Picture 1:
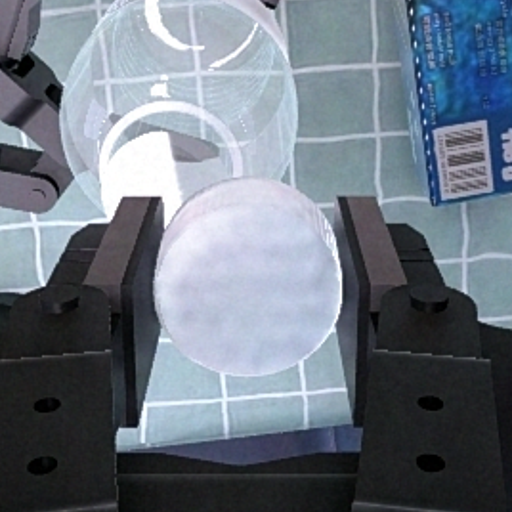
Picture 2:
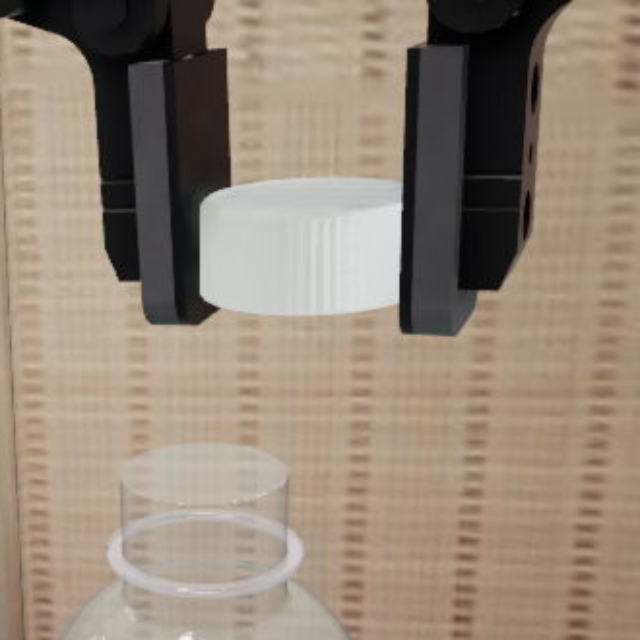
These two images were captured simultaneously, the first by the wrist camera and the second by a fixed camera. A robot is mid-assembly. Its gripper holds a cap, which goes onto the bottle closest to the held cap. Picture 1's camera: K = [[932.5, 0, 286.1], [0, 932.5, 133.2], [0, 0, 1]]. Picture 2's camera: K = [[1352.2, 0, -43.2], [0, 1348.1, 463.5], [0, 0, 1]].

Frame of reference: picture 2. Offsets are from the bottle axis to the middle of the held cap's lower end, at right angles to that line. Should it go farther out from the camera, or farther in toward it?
Farther out from the camera, 5 mm.
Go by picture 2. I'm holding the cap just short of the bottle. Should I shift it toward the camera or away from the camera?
I should shift it away from the camera.
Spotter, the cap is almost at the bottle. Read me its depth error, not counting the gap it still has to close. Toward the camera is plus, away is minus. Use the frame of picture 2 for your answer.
+5 mm
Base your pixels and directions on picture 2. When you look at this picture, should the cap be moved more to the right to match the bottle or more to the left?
left
